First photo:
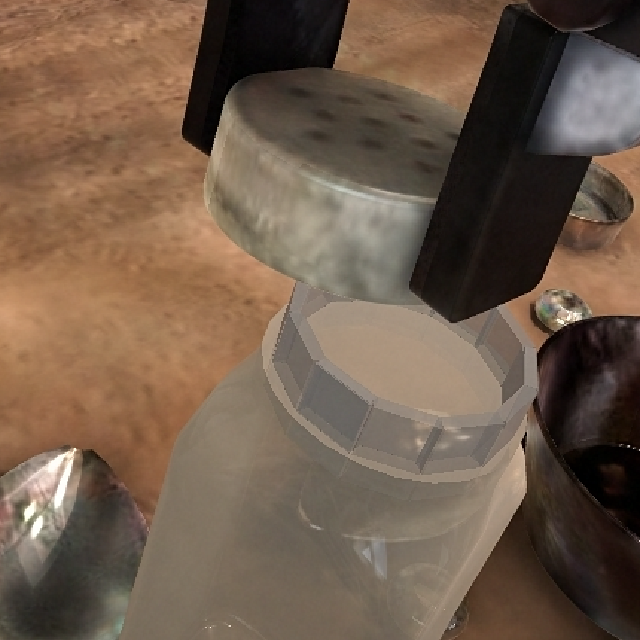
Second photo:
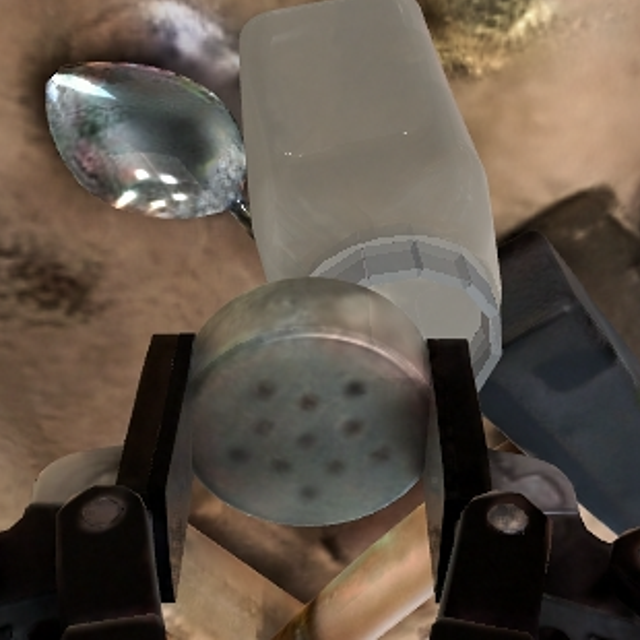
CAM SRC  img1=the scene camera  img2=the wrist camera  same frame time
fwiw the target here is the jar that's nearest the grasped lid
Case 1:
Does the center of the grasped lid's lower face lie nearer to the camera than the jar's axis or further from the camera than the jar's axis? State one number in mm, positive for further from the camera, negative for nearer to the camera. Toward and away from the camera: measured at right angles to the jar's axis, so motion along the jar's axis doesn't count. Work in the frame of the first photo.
+8.9
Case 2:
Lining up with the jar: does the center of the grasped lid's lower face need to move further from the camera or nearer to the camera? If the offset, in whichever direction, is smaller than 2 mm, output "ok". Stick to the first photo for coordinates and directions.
Nearer
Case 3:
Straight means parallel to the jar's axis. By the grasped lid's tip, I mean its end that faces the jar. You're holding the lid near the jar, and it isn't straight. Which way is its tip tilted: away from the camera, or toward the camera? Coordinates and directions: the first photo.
toward
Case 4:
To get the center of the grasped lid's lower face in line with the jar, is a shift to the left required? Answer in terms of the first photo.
No
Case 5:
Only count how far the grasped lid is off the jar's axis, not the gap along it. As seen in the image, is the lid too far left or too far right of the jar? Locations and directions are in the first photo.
Too far left
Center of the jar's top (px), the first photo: (416, 329)
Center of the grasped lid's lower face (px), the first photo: (344, 226)
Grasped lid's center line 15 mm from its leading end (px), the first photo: (375, 130)
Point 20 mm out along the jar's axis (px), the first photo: (468, 211)
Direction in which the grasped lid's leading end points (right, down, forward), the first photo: [-0.26, 0.86, 0.44]
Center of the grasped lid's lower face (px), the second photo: (308, 374)
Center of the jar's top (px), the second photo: (403, 351)
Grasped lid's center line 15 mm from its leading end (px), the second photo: (308, 432)
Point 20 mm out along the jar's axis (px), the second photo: (422, 433)
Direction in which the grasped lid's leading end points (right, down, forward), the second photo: [-0.02, -0.50, 0.87]
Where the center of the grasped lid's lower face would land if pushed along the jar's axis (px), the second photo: (306, 354)
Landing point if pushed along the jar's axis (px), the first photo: (334, 255)
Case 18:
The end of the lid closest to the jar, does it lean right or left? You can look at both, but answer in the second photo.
It leans right.
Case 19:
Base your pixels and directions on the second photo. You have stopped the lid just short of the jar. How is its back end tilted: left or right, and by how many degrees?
Left, 5°
